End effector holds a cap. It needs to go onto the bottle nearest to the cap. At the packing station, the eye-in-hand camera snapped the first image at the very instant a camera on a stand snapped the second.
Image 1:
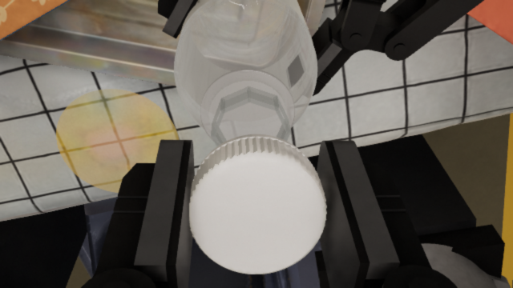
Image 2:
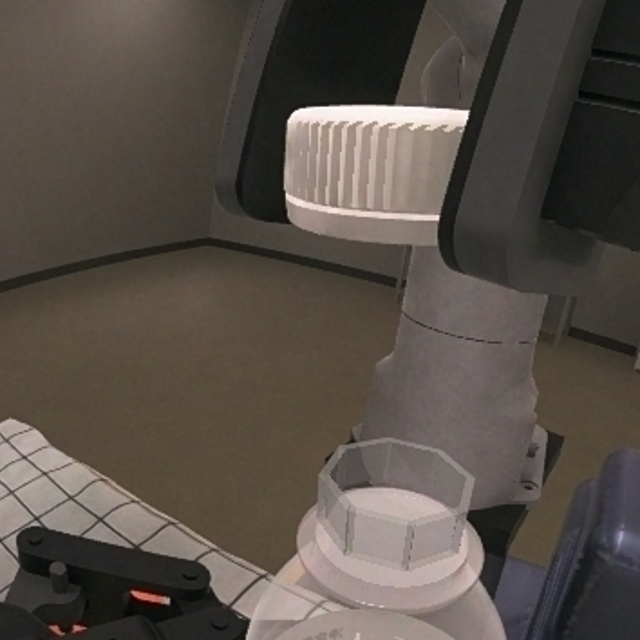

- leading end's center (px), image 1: (255, 192)
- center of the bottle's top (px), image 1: (251, 133)
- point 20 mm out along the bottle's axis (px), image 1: (253, 170)
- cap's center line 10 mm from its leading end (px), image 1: (257, 213)
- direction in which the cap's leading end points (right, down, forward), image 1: [-0.05, -0.35, 0.94]
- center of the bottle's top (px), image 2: (398, 476)
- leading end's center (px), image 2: (413, 212)
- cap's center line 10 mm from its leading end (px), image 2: (420, 128)
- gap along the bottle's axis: 39 mm
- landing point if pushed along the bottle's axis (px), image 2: (370, 492)
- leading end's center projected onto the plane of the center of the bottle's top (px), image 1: (251, 114)
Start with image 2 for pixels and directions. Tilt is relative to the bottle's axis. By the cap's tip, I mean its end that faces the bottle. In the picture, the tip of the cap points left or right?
right
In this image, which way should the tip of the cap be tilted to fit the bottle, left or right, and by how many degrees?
Left, 6.8 degrees
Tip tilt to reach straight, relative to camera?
8.2° toward the camera.
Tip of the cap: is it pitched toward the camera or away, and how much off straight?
Away, 8.2°
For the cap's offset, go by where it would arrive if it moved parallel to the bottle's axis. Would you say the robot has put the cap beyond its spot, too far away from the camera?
No
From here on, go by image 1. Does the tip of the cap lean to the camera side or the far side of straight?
It leans to the far side, by 10.6°.
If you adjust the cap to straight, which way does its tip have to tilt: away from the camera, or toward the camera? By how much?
Toward the camera, 10.6 degrees
